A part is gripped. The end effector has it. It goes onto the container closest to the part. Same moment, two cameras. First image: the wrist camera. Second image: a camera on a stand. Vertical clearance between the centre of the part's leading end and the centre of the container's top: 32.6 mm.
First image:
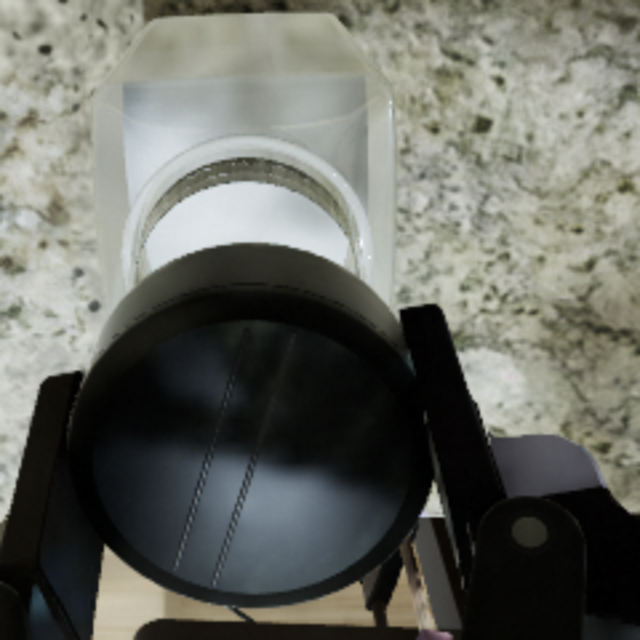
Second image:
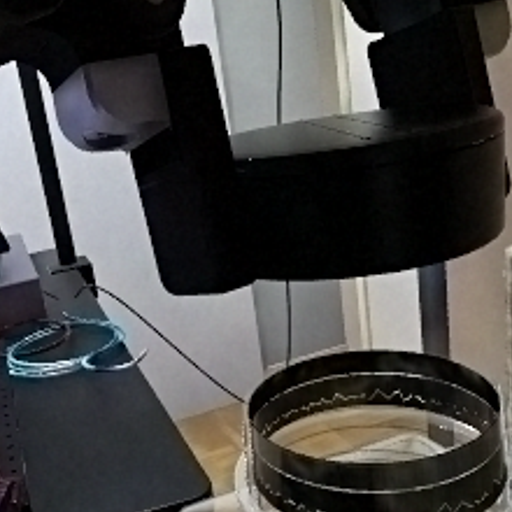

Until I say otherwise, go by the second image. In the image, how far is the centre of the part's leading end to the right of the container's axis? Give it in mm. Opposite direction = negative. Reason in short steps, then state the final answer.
Leading end at (338,235), container at (366,398)
Gap along the axis ≈ 32.6 mm
Pushed straight on, it lands at (353,392)
Its miss has a component of 12.6 px left
Scale that way ≈ 5.33 px/mm
Offset = 12.6 / 5.33 = 2.4 mm
=> -2.4
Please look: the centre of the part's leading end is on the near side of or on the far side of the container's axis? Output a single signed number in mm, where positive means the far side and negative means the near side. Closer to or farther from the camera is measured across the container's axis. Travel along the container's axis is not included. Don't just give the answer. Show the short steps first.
The second image: leading end at (338,235), container at (366,398)
The first image: leading end at (252,391), container at (247,288)
Let g be the gap along the axis, d the offset away from the second image's camera, and s the offset to the right in the second image
s ≈ -2.4 mm
In the second image it looks 30.1 mm out along the axis: 0.89 g + 0.46 d = 30.1
In the first image it looks 17.0 mm out along the axis: 0.43 g + 0.78 d - 0.45 s = 17.0
Solving: g = 32.5 mm, d = 2.5 mm
=> 2.5
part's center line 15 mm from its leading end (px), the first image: (251,445)
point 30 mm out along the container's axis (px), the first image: (247,365)
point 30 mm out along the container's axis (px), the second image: (353,251)
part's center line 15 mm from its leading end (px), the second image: (331,154)
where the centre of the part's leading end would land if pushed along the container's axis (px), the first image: (250,304)
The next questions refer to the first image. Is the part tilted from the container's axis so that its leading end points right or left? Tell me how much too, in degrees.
right, 1°
